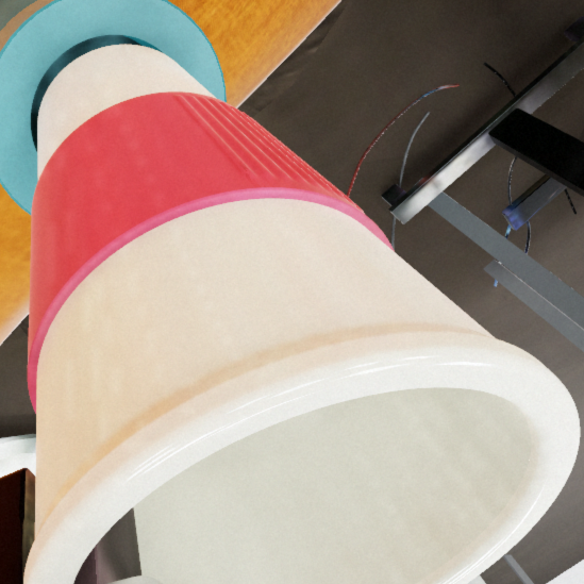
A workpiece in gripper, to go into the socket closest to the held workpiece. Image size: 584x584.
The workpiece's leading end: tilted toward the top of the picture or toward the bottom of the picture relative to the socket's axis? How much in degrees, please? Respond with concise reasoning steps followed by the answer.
Leading end at (119, 122)
50 mm back along its center line: (147, 187)
If it were straight, that would be at (165, 154)
The difference has a component of 32.1 px toward the bottom of the picture
At about 2.85 px/mm, that's 32.1 / 2.85 = 11.3 mm
Its rear end leans asin(11.3 / 50) = 13° that way, so its leading end points toward the top of the picture
Final answer: Up, 13°
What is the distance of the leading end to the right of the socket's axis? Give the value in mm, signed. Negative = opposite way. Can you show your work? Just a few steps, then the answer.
Leading end at (119, 122), socket at (113, 118)
Gap along the axis ≈ 8.2 mm
Pushed straight in, it lands at (113, 118)
Its miss has a component of 0.6 px right
Scale that way ≈ 2.21 px/mm
Offset = 0.6 / 2.21 = 0.3 mm
Final answer: 0.3
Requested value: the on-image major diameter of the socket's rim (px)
165 px
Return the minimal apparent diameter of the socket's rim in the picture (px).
154 px
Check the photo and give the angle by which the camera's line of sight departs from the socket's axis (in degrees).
21°
